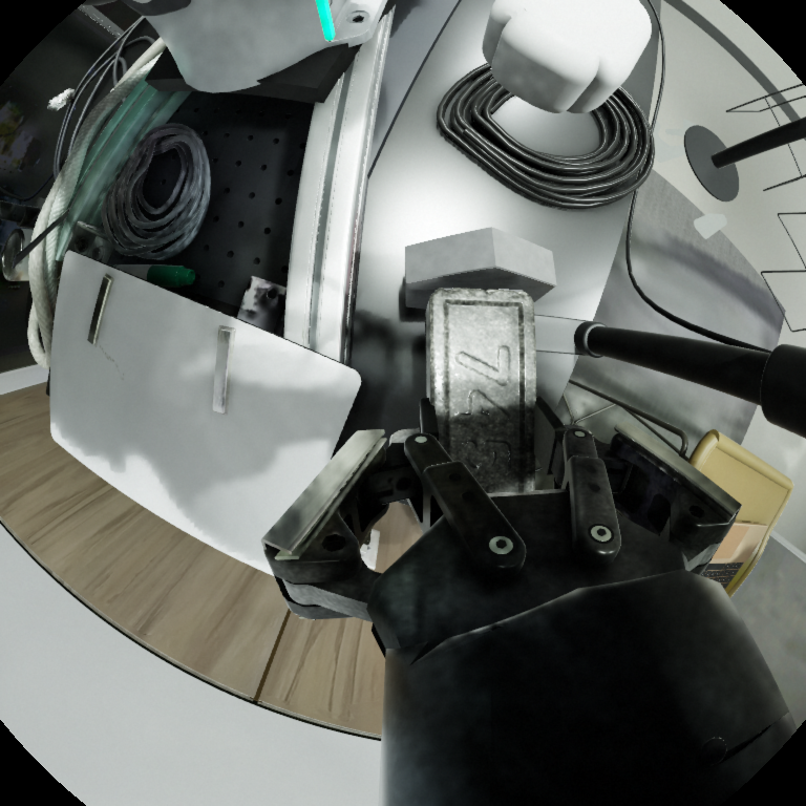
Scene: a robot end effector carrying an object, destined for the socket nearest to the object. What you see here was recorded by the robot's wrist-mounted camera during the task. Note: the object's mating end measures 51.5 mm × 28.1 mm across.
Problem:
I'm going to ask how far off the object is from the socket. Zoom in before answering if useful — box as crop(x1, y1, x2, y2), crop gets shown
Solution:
crop(240, 160, 630, 550)
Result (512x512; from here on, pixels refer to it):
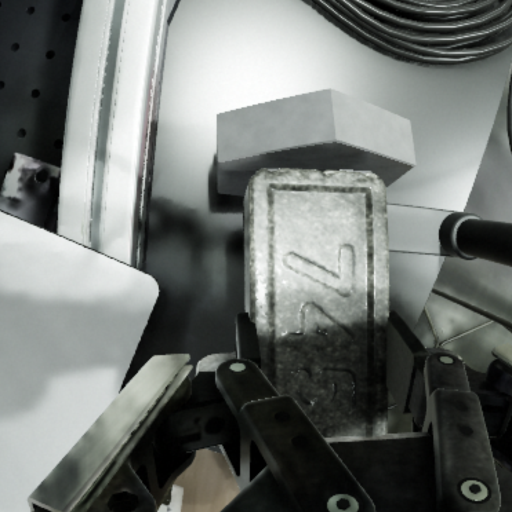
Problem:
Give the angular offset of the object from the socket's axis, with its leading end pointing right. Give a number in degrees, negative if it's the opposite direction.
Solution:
1
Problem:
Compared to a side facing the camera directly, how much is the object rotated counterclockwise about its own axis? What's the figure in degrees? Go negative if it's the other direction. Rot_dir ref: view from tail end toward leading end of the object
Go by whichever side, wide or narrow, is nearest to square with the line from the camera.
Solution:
-12
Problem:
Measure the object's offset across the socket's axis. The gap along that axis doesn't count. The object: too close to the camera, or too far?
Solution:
Too close
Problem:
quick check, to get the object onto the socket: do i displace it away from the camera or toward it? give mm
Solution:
away from the camera, 31.7 mm
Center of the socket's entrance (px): [310, 179]
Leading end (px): [310, 176]
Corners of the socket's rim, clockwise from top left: [255, 169], [375, 171], [356, 188], [250, 187]
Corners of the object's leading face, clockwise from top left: [255, 164], [376, 168], [355, 187], [250, 185]
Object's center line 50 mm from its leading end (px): [315, 307]
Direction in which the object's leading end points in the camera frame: [-0.02, -1.00, -0.02]
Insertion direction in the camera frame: [-0.03, -1.00, -0.01]
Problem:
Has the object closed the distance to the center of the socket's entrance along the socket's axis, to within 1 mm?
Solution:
No
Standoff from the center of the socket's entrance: 8.3 mm
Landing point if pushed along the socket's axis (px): [309, 156]
